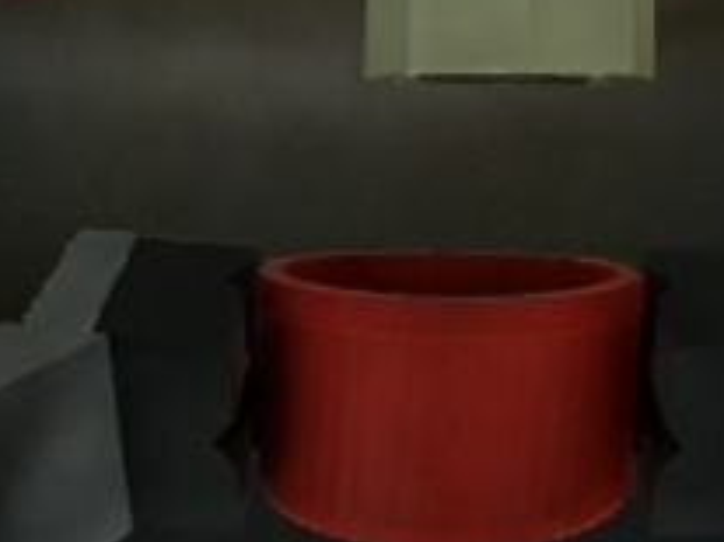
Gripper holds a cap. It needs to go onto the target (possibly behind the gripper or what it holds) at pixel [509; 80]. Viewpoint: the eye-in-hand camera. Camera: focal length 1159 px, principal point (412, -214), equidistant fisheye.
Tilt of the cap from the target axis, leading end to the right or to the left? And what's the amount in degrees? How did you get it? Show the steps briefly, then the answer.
Leading end at (449, 271)
10 mm back along its center line: (446, 392)
If it were straight, that would be at (445, 393)
The difference has a component of 1.0 px to the right
At about 12.74 px/mm, that's 1.0 / 12.74 = 0.1 mm
Its rear end leans asin(0.1 / 10) = 1° that way, so its leading end points to the left
Final answer: Left, 1°
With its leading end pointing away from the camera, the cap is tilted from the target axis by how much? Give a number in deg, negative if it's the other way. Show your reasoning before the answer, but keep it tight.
If it were straight, the cap would be seen about 97° from end-on
It's seen about 97° from end-on
Its rear end leans 97 - 97 = 0°
Final answer: 0
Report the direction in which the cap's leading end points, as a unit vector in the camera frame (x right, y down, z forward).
[0.02, -0.96, 0.29]
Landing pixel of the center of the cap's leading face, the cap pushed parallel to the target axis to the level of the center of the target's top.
(454, 73)
